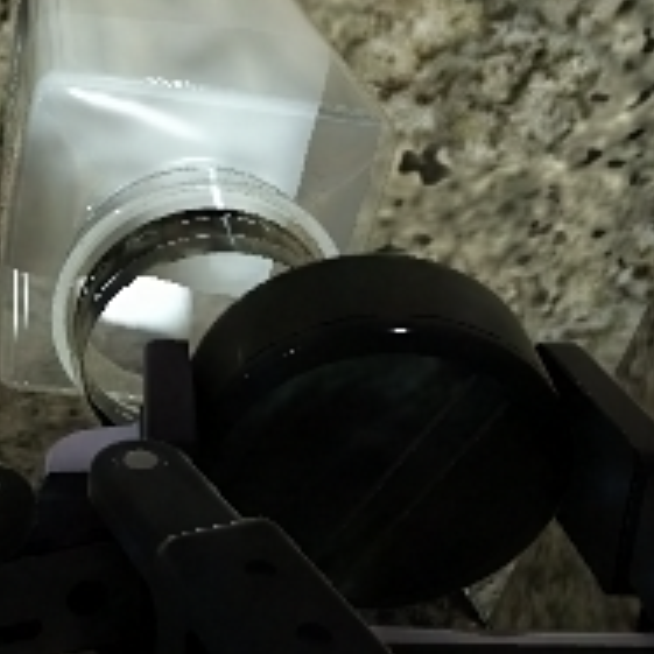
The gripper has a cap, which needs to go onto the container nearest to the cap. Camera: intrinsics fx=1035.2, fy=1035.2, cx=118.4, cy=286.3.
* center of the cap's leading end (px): (355, 399)
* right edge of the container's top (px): (349, 321)
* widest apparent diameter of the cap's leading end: 354 px
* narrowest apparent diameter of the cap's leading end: 270 px
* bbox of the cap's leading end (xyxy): [181, 250, 535, 523]
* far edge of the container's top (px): (252, 465)
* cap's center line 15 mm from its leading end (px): (371, 464)
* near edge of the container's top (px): (169, 253)
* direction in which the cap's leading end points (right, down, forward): [0.04, -0.54, 0.84]
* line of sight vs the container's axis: 37 degrees
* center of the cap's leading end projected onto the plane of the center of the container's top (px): (327, 335)
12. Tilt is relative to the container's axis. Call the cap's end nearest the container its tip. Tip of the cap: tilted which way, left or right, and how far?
7° to the right
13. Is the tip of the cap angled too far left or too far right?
Too far right
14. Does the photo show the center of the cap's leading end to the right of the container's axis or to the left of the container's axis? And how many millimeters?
right, 20 mm
